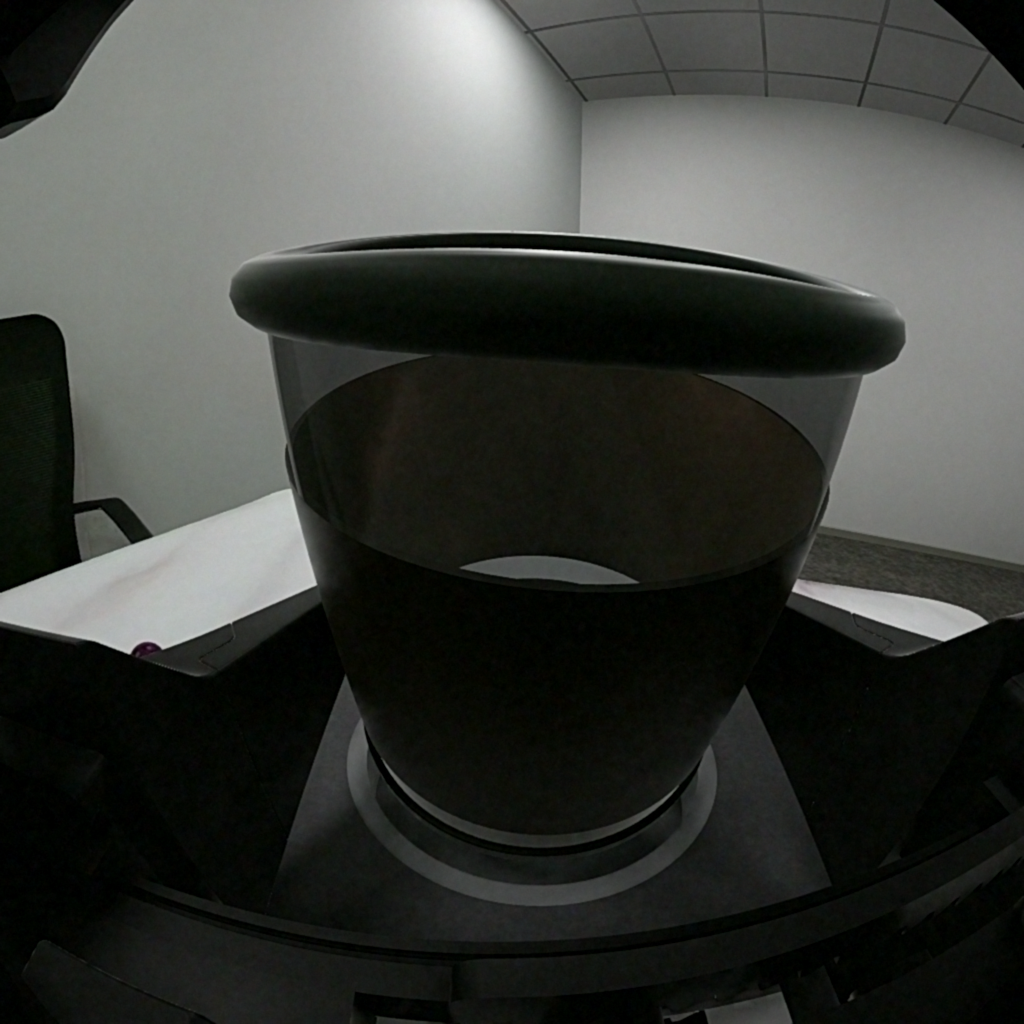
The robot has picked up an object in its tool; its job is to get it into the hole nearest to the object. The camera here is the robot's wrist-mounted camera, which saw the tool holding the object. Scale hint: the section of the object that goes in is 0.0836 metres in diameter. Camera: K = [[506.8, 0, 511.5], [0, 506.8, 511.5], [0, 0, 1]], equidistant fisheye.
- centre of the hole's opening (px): (534, 745)
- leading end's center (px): (537, 701)
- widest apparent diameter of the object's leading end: 336 px
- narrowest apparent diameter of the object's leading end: 270 px
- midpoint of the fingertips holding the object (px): (538, 601)
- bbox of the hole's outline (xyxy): [366, 657, 698, 885]
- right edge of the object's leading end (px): (701, 707)
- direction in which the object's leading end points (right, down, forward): [-0.02, 0.84, 0.54]
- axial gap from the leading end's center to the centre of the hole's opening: 15.0 mm
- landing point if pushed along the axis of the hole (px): (533, 745)
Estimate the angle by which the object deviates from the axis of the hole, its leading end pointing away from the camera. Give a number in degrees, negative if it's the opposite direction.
15
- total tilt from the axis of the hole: 15 deg
